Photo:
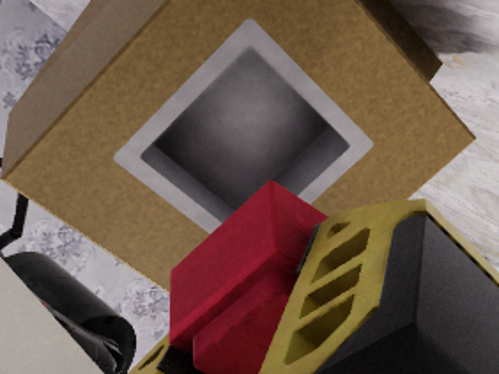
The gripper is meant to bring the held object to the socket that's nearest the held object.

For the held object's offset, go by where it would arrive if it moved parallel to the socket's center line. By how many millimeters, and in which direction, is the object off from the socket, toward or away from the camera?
7.8 mm away from the camera
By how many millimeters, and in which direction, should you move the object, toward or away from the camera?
7.8 mm toward the camera
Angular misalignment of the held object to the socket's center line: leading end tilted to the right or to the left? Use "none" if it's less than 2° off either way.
right
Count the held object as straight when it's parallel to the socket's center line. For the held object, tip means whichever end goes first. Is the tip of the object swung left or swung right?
It's swung right.
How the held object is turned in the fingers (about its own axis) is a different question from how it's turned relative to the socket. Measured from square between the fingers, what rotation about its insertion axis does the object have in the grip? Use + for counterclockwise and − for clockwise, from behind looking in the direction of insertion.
6°
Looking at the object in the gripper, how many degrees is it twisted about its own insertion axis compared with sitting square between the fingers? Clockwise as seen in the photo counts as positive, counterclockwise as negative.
-6°
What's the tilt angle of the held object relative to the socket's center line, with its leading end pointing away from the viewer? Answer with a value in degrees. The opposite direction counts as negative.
-9
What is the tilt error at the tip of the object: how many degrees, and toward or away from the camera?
9° toward the camera
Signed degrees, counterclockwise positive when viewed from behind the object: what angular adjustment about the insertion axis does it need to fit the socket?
-7
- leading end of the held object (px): (277, 262)
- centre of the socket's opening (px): (248, 151)
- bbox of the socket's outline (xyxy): [138, 44, 351, 242]
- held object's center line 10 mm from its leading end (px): (280, 298)
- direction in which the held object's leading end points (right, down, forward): [-0.10, -0.75, 0.66]
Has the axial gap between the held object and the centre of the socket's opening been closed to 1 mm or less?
no
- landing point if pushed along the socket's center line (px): (248, 182)
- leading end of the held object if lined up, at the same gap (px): (277, 228)
